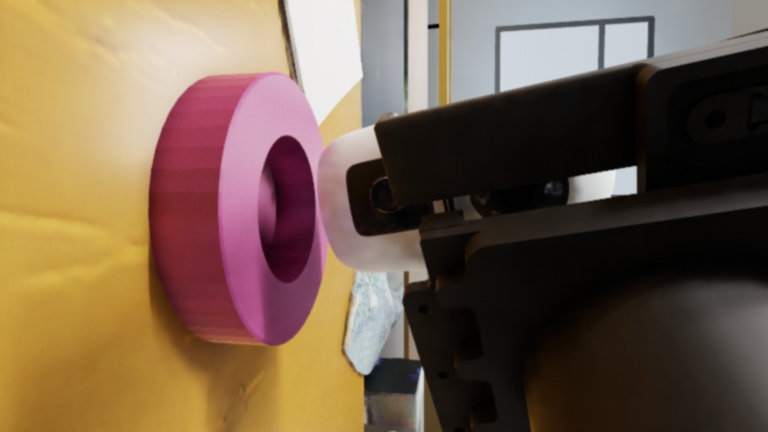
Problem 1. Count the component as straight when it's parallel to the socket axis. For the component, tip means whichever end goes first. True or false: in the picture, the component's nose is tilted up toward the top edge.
False

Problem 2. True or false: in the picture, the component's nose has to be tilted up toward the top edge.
True

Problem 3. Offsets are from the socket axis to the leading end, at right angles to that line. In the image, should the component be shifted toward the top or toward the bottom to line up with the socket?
Toward the bottom

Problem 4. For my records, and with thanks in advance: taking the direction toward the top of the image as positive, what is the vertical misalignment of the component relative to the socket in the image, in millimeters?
+1 mm

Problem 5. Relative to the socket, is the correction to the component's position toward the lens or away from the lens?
Toward the lens

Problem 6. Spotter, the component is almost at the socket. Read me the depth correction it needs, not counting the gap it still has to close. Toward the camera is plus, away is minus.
+6 mm

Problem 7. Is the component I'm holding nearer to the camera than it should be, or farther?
It's farther than it should be.
